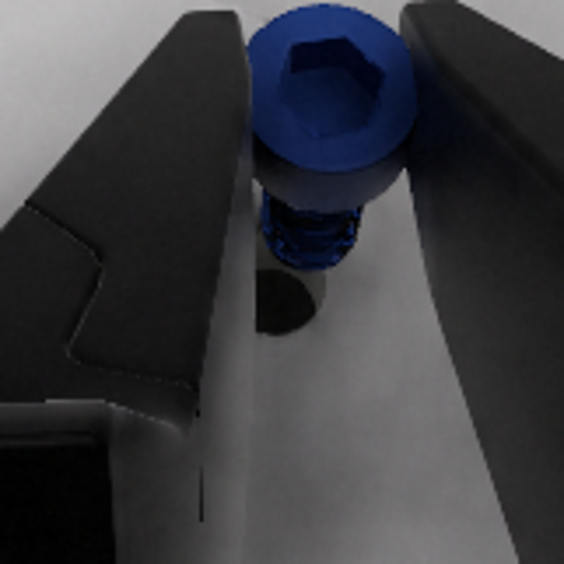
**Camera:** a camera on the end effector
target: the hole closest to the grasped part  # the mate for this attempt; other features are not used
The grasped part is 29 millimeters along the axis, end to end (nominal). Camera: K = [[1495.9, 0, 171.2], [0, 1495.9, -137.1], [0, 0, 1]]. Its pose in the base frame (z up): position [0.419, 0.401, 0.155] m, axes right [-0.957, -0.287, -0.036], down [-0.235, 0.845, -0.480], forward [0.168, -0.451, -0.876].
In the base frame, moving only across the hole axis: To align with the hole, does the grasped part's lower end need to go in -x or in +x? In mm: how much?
+x, 1.8 mm

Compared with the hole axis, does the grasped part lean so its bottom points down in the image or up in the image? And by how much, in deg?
down, 4°

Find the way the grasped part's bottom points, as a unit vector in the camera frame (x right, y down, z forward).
[0.03, 0.55, 0.84]

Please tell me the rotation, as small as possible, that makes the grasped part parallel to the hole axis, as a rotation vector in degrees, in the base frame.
[-4, -1, 0]

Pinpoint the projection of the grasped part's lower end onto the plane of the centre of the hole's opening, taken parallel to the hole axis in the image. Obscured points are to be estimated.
(305, 240)

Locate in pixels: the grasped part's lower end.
(308, 223)

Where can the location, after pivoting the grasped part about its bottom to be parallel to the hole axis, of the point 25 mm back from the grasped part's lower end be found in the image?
(324, 129)

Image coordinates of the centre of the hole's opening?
(273, 281)

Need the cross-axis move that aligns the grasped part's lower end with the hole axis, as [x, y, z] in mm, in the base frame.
[1.8, 4.3, 0.0]

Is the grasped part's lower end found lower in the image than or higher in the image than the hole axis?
higher
